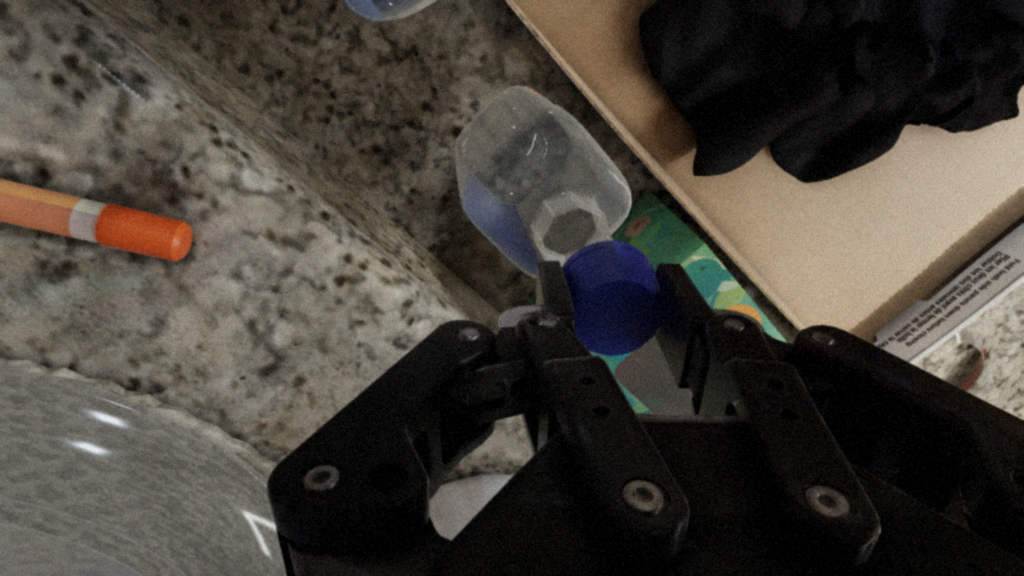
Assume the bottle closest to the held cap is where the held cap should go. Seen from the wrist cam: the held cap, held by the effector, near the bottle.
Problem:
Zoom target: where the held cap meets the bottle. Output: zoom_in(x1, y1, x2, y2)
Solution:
zoom_in(490, 150, 670, 330)
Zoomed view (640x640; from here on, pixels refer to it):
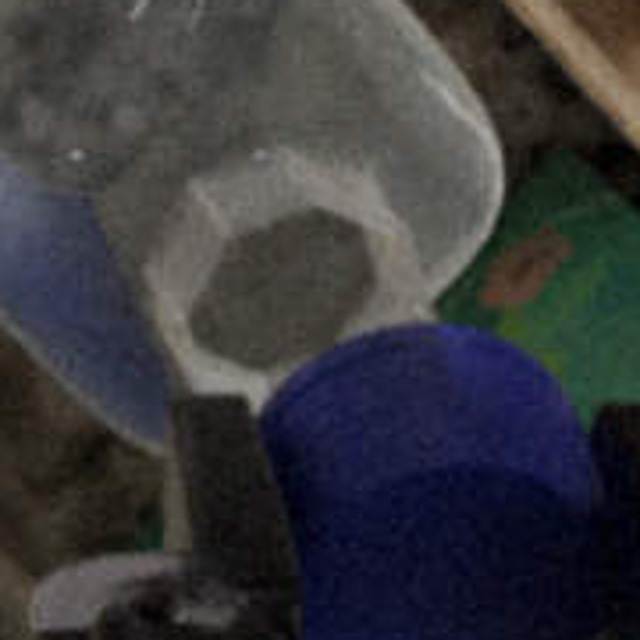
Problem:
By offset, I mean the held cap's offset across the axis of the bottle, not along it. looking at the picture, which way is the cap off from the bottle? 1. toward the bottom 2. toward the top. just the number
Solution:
1
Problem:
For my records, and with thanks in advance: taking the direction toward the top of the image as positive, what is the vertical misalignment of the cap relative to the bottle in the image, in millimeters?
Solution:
-9.1 mm
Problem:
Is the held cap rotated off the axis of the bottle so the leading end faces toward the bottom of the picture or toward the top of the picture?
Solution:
up
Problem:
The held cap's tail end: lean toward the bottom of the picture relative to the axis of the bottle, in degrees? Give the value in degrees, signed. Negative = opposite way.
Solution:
3
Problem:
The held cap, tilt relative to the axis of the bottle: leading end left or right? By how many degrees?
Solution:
right, 6 degrees
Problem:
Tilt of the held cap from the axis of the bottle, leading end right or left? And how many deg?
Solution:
right, 6 degrees
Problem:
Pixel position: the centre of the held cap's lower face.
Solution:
[407, 480]
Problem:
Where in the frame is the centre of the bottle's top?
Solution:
[304, 322]
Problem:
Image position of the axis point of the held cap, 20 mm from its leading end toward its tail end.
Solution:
[448, 592]
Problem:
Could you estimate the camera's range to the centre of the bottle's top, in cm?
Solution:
18.8 cm
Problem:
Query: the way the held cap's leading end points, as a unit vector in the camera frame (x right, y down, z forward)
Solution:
[-0.02, -0.46, 0.89]
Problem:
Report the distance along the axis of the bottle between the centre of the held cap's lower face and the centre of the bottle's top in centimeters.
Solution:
1.77 cm
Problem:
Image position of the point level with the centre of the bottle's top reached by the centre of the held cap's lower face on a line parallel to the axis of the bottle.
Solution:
[356, 407]
